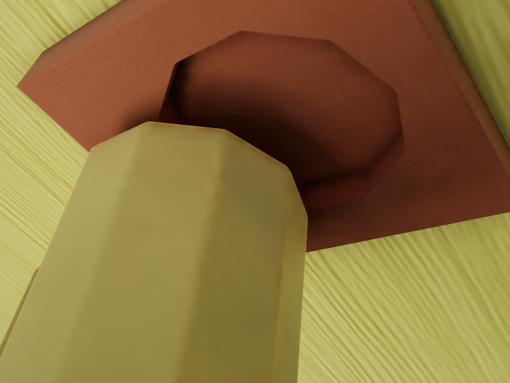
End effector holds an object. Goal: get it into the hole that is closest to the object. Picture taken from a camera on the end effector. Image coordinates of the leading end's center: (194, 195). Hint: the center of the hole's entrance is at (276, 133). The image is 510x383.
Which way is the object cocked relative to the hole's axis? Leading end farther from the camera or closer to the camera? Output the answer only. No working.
Closer

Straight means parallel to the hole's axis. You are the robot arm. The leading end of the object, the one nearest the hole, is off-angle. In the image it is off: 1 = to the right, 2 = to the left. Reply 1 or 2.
2

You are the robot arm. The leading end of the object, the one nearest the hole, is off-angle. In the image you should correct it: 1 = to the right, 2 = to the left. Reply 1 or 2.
1

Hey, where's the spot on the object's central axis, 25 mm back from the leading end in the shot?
(179, 256)

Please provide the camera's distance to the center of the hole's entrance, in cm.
18.0 cm

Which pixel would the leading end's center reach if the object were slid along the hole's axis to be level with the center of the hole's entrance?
(202, 169)

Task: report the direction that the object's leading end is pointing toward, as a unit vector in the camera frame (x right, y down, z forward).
[0.18, -0.72, 0.67]

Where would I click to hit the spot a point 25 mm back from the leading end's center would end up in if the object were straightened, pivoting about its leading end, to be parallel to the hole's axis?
(174, 254)

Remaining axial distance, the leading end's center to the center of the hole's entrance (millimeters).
12 mm

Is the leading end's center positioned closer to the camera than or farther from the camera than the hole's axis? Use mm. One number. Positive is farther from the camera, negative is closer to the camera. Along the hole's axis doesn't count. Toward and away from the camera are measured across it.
29

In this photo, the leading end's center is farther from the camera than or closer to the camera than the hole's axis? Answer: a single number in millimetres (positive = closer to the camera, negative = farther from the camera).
-29

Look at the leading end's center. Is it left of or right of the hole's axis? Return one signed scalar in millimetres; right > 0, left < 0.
-22

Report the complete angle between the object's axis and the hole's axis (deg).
3.9
